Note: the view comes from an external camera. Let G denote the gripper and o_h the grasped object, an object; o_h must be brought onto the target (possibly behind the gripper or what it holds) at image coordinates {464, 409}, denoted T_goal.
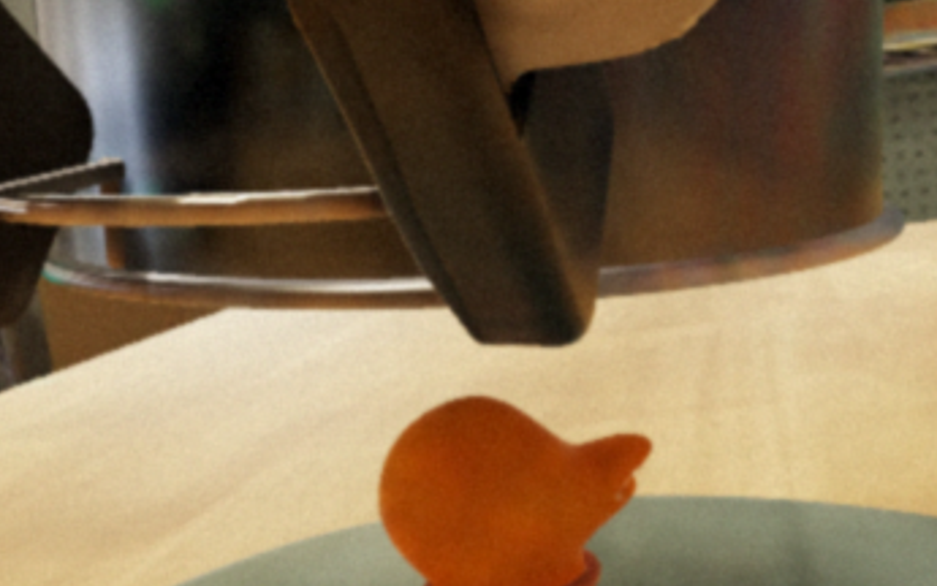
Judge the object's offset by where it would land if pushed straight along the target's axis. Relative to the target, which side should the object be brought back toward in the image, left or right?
Left
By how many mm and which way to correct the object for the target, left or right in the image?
5.1 mm left
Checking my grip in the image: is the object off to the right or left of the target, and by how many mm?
Right, 5.1 mm
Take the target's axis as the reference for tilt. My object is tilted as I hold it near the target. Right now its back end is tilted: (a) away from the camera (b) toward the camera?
b
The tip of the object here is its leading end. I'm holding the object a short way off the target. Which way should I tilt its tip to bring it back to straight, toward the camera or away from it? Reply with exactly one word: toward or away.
toward
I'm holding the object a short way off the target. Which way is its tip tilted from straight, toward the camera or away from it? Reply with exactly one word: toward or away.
away
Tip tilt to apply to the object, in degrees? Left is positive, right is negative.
-5°
